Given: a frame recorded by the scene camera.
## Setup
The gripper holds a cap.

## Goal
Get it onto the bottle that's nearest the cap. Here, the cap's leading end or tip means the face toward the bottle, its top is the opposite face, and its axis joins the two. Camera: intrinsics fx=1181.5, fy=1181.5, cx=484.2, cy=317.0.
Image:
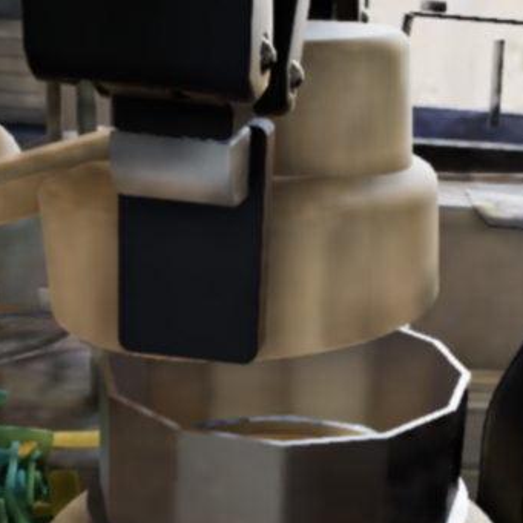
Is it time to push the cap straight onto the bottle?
No. Swing the cap's top 5 degrees to the right, pivoting on its leading end. Shift the cap 7.2 mm to the right and 20.4 mm nearer to the camera. Then slide it straight on.

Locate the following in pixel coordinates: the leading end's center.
[251, 296]

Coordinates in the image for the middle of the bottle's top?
[288, 365]

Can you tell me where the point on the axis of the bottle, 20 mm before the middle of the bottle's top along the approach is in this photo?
[294, 255]

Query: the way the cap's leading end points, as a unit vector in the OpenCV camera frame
[-0.01, 0.95, 0.32]

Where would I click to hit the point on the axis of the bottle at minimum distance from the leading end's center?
[290, 335]

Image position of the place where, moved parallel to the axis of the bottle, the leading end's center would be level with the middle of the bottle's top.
[249, 324]

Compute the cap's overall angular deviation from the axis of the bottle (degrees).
5 degrees
